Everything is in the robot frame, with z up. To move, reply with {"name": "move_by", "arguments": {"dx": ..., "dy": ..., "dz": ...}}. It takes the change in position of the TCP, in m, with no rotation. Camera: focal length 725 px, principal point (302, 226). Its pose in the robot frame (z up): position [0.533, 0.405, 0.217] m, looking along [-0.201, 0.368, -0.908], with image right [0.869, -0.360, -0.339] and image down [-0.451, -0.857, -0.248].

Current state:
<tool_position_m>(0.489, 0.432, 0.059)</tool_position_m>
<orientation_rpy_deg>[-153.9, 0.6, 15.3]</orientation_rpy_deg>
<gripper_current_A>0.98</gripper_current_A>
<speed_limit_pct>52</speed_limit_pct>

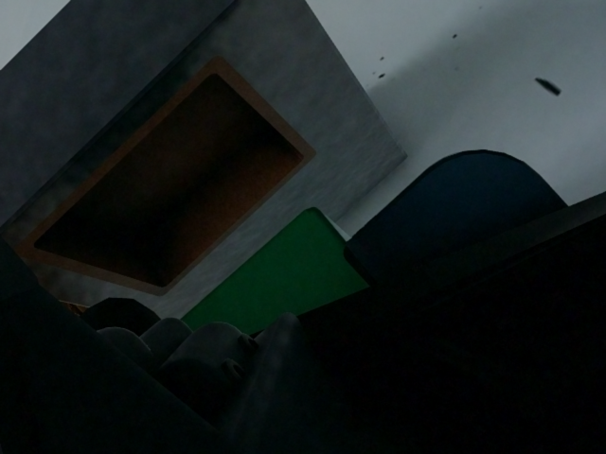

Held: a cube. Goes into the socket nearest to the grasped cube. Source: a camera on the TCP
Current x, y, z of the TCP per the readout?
(0.489, 0.432, 0.059)
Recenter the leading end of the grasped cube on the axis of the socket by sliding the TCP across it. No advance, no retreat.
{"name": "move_by", "arguments": {"dx": 0.002, "dy": 0.001, "dz": 0.012}}
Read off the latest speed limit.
52%
